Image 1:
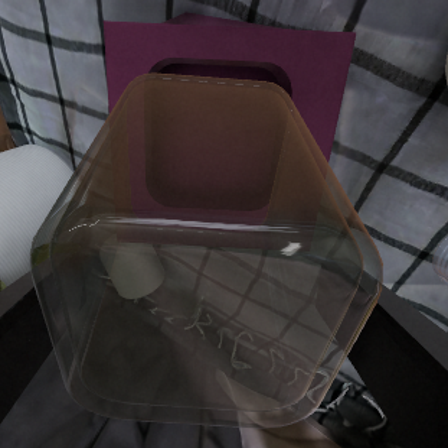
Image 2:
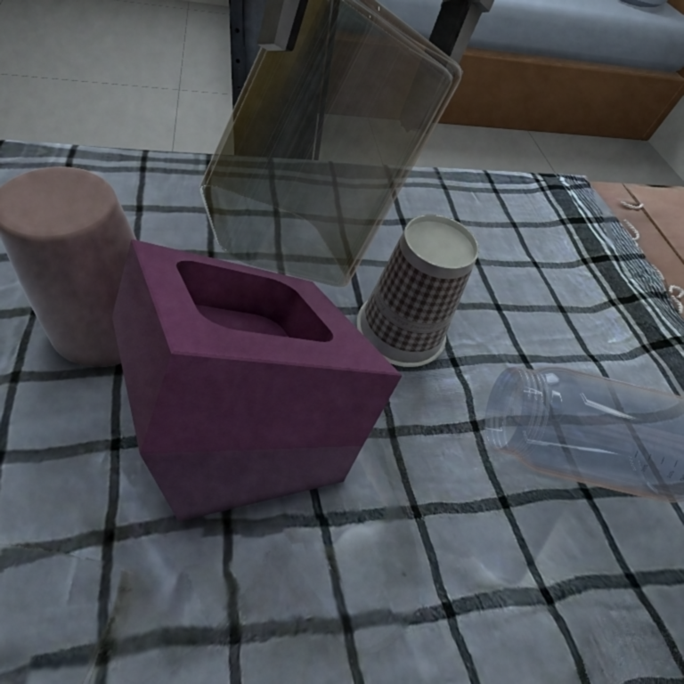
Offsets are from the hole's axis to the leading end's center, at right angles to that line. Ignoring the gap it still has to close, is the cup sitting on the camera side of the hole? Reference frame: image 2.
Yes
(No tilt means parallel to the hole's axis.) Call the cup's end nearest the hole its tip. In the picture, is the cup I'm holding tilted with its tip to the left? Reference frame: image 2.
Yes
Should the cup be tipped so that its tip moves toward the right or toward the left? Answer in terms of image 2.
Its tip should move toward the right.
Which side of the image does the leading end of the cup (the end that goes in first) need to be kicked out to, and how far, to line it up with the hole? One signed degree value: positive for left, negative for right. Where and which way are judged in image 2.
-5°
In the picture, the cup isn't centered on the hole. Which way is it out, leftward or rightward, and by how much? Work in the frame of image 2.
Leftward, 2 mm
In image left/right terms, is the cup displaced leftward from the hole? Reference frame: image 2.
Yes
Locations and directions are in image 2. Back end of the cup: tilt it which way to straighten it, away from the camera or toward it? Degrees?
Away from the camera, 10°
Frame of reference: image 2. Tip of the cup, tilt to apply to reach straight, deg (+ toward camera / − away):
10°
